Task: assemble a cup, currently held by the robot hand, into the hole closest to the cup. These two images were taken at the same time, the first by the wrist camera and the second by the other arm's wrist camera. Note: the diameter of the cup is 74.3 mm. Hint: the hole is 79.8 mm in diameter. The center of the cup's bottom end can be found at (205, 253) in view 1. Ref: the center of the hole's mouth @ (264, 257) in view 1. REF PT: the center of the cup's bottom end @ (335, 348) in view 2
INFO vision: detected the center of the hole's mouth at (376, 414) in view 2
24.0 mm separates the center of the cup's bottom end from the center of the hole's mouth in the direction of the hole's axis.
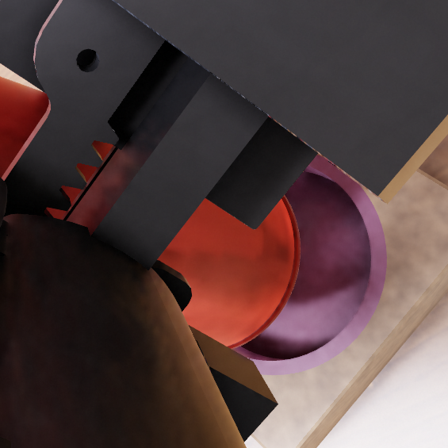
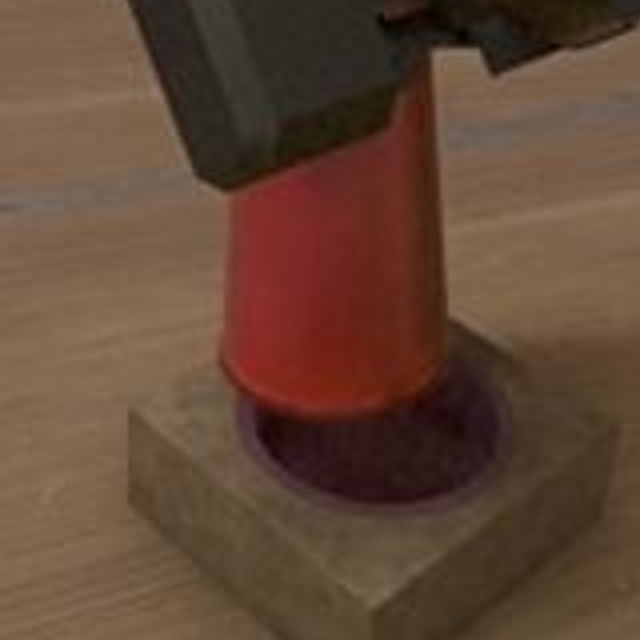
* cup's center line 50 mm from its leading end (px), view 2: (334, 209)
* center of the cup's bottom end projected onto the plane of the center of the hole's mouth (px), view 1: (229, 259)
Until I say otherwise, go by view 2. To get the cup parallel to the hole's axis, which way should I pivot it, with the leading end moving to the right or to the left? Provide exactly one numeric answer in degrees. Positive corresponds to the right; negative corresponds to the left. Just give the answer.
-4
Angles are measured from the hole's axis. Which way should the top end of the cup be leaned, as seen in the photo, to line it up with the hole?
Right
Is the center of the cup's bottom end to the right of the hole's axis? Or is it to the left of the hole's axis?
left
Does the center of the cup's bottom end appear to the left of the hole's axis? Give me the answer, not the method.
yes
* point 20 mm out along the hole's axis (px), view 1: (246, 252)
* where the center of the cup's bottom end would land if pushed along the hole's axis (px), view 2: (330, 409)
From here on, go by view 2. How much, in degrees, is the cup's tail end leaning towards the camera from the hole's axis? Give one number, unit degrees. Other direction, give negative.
-2
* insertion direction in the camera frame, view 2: [-0.06, 0.91, 0.41]
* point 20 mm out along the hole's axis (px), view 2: (380, 364)
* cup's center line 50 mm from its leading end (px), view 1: (131, 231)
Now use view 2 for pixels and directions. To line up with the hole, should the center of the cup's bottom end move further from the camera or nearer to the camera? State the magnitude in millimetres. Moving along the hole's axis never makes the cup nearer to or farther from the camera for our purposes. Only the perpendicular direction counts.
nearer, 0.6 mm
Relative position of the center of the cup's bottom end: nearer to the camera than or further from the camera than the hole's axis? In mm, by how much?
further, 0.6 mm
